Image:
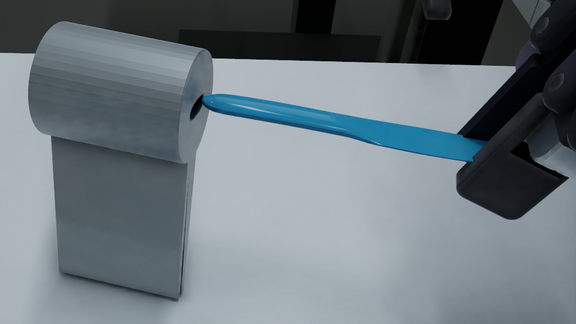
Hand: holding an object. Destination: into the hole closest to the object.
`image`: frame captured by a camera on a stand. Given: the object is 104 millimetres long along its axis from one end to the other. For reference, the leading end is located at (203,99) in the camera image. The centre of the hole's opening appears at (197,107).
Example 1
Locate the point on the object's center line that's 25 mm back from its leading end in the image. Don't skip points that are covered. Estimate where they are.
(283,114)
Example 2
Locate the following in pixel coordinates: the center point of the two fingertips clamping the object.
(483,180)
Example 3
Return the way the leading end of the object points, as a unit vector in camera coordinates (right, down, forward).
[-0.98, -0.18, 0.11]
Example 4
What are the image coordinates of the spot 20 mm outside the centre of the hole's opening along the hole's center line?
(259,120)
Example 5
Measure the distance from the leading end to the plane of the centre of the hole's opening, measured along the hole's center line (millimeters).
2.5
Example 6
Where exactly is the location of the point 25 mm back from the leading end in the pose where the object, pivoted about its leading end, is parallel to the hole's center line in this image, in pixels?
(283,116)
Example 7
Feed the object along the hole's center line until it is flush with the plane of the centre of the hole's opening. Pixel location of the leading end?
(195,98)
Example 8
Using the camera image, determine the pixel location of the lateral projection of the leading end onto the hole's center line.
(204,108)
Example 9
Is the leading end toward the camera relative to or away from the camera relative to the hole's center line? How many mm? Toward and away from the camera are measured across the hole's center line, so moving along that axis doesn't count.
4.5 mm toward
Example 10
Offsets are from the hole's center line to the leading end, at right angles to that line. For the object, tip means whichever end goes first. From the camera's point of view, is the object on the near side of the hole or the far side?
The near side.
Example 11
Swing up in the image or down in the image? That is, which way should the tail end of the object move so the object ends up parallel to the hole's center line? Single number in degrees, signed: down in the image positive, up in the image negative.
1.3
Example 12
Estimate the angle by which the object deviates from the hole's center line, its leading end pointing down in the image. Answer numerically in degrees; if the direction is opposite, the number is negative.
1.3
